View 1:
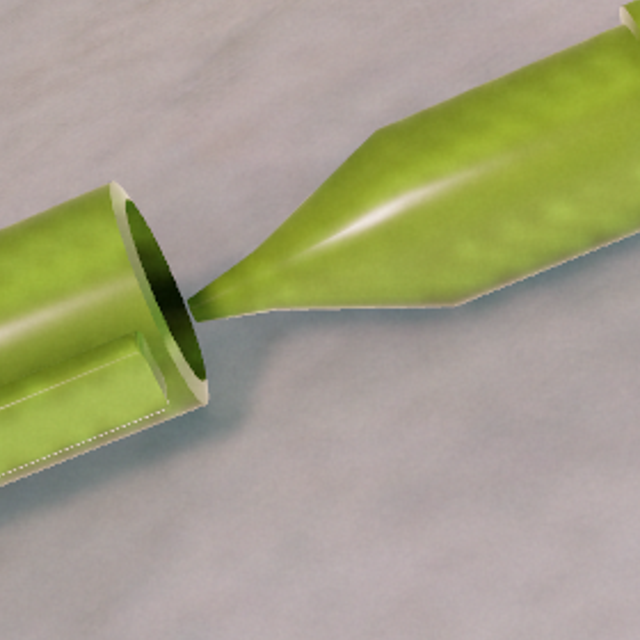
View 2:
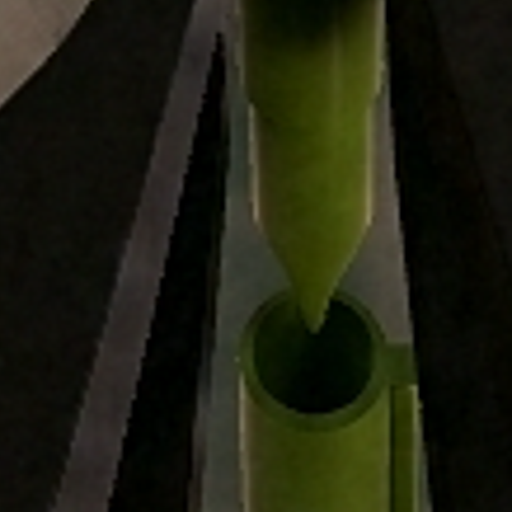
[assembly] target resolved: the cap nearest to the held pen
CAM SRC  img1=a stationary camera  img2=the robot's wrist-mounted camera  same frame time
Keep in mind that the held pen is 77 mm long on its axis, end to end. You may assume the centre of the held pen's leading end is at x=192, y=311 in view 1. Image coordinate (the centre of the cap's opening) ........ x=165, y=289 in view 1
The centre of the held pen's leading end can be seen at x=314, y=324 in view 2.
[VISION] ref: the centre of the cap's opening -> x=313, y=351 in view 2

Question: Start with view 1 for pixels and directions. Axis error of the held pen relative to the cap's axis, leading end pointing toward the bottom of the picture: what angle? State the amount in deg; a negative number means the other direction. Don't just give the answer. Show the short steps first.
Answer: Leading end at x=192, y=311
20 mm back along its center line: x=492, y=185
If it were straight, that would be at x=493, y=187
The difference has a component of 2.3 px toward the top of the picture
At about 16.32 px/mm, that's 2.3 / 16.32 = 0.1 mm
Its tail end leans asin(0.1 / 20) = 0° that way
Answer: 0

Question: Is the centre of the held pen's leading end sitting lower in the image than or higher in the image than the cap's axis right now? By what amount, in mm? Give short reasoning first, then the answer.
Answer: Leading end at x=192, y=311, cap at x=165, y=289
Gap along the axis ≈ 0.9 mm
Pushed straight in, it lands at x=178, y=316
Its miss has a component of 30.1 px toward the bottom of the picture
Scale that way ≈ 15.74 px/mm
Offset = 30.1 / 15.74 = 1.9 mm
Answer: 1.9 mm lower

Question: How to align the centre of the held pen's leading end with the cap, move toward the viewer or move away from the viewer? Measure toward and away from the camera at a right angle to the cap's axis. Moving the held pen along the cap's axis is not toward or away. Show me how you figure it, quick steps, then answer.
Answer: View 1: leading end at x=192, y=311, cap at x=165, y=289
View 2: leading end at x=314, y=324, cap at x=313, y=351
Let g be the gap along the axis, d the offset away from view 1's camera, and s the offset downward in view 1
s ≈ 1.9 mm
In view 1 it looks 1.0 mm out along the axis: 0.99 g + 0.13 d = 1.0
In view 2 it looks 0.1 mm across the axis (right is positive): -0.89 d + 0.46 s = 0.1
Solving: g = 0.9 mm, d = 0.9 mm
Answer: Toward
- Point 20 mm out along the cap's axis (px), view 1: x=466, y=165
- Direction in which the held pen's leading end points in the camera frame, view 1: [-0.89, 0.39, 0.25]
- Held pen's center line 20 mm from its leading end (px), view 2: x=311, y=165
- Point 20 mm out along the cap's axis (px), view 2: x=311, y=189
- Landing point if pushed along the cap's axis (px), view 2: x=314, y=331

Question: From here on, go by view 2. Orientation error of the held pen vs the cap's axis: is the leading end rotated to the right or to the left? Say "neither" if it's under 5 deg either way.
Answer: neither
